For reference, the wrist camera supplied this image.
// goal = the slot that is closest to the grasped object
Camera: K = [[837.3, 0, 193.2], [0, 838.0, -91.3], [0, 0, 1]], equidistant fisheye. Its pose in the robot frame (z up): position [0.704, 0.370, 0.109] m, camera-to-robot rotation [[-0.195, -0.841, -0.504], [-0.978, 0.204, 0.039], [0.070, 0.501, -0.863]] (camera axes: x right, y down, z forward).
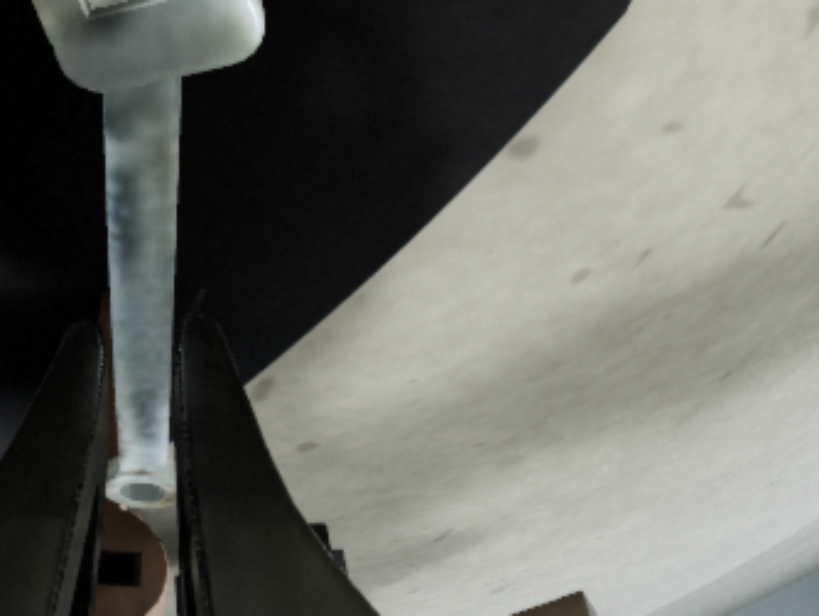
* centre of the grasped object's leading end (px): (144, 498)
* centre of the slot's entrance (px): (92, 566)
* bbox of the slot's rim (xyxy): [48, 548, 134, 584]
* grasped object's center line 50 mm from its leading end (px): (141, 317)
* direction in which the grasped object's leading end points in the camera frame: [-0.03, 0.91, 0.40]
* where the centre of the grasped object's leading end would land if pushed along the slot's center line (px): (144, 518)
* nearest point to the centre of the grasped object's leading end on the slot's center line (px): (88, 549)
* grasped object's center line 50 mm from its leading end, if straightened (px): (144, 354)
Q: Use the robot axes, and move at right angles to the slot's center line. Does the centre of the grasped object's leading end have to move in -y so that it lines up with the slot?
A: no
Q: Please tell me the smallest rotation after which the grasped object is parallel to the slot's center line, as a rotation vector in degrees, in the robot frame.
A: [-1, -6, 0]
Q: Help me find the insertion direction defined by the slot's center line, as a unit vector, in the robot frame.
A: [-0.97, 0.24, 0.00]
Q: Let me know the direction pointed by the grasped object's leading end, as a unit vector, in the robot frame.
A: [-0.97, 0.24, 0.11]
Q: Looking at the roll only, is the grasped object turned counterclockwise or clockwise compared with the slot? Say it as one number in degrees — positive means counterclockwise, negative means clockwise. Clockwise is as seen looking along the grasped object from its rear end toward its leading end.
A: 0
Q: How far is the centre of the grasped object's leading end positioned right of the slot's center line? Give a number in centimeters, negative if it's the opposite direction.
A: 0.9
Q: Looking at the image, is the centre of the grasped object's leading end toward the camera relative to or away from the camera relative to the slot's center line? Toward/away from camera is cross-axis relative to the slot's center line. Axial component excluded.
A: away
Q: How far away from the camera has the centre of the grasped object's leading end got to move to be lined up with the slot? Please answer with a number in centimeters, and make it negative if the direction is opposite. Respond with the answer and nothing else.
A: -0.9
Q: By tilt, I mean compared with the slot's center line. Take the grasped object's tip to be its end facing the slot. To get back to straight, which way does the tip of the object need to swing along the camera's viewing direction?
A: Away from the camera
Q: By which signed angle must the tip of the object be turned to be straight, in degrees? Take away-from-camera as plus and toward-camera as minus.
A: +6°
